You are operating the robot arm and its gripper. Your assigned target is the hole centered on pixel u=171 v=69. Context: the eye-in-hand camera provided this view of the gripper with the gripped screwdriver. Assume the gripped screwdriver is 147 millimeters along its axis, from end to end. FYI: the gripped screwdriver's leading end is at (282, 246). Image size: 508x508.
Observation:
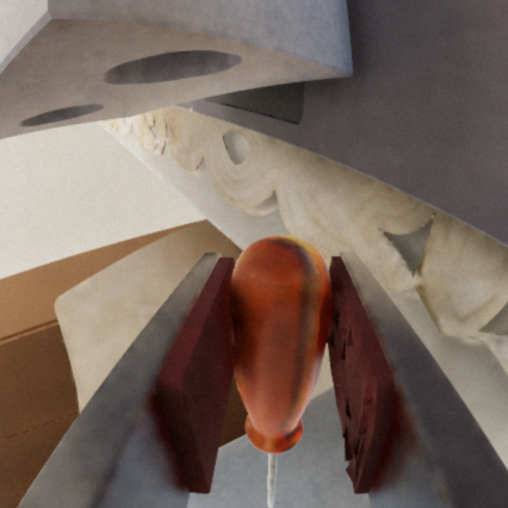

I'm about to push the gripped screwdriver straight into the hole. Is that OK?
Not yet. Swing the gripped screwdriver's rear end 4° right and 14° towards the camera, pivoting on its leading end. Shift the gripped screwdriver 15.6 mm left and 6.3 mm away from the camera. Then push it straight in.
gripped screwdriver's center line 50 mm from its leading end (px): (275, 408)
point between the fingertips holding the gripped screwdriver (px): (280, 301)
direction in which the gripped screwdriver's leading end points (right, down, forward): [0.05, -0.79, -0.61]
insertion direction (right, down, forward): [-0.07, -0.91, -0.41]
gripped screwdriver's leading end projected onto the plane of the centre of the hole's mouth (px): (268, 51)
